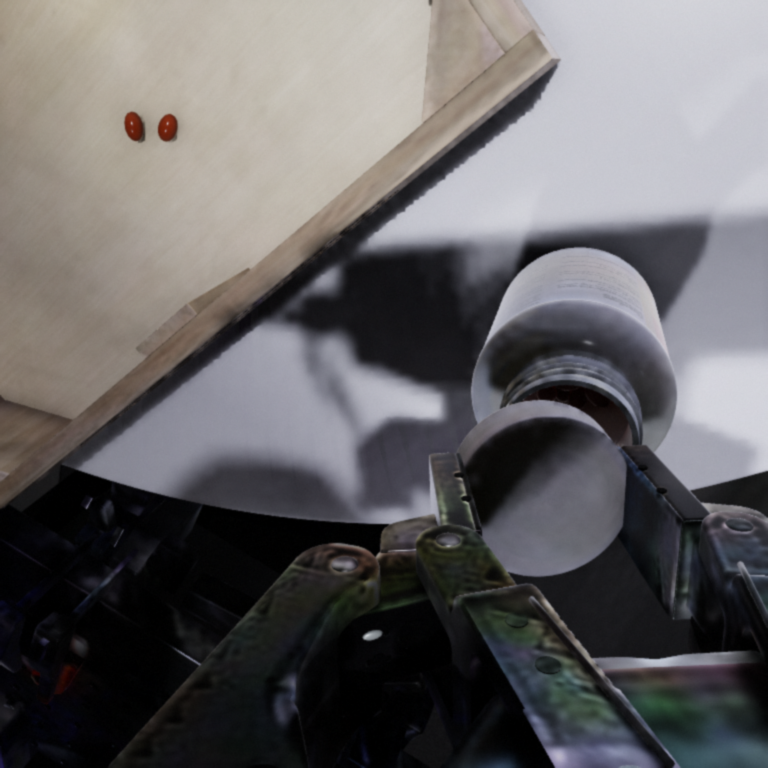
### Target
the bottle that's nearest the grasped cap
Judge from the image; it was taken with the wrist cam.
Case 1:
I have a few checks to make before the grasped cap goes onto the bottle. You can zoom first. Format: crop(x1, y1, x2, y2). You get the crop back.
crop(370, 270, 690, 590)
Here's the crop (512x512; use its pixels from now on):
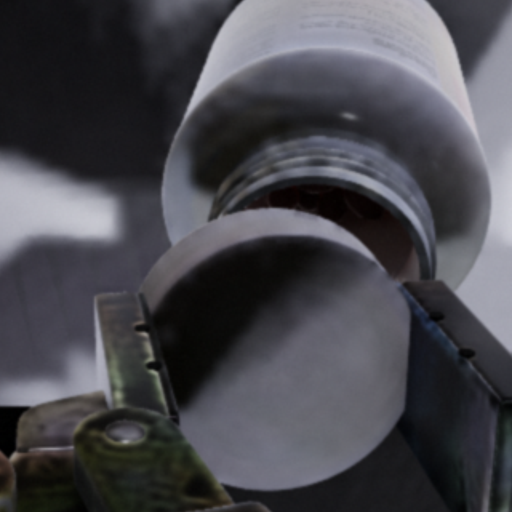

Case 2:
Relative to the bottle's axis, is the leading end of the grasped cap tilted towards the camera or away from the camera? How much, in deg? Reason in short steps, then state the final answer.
Leading end at [261, 335]
10 mm back along its center line: [277, 365]
If it were straight, that would be at [256, 372]
The difference has a component of 8.0 px towards the camera
At about 6.02 px/mm, that's 8.0 / 6.02 = 1.3 mm
Its back end leans asin(1.3 / 10) = 7° that way, so its leading end points away from the camera
=> 7° away

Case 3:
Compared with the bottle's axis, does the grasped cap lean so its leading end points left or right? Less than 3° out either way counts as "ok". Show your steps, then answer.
Leading end at [261, 335]
10 mm back along its center line: [277, 365]
If it were straight, that would be at [256, 372]
The difference has a component of 20.3 px right
At about 7.3 px/mm, that's 20.3 / 7.3 = 2.8 mm
Its back end leans asin(2.8 / 10) = 16° that way, so its leading end points left
=> left

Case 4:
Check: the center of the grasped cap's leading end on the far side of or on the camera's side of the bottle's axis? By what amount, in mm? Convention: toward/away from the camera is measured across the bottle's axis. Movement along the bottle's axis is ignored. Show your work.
Leading end at [261, 335], bottle at [315, 275]
Gap along the axis ≈ 13.3 mm
Pushed straight on, it lands at [268, 292]
Its miss has a component of 22.6 px away from the camera
Scale that way ≈ 5.58 px/mm
Offset = 22.6 / 5.58 = 4.1 mm
=> 4.1 mm to the far side
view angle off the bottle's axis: 28°
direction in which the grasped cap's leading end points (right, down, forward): [-0.02, -0.29, 0.96]
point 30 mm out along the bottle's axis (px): [307, 382]
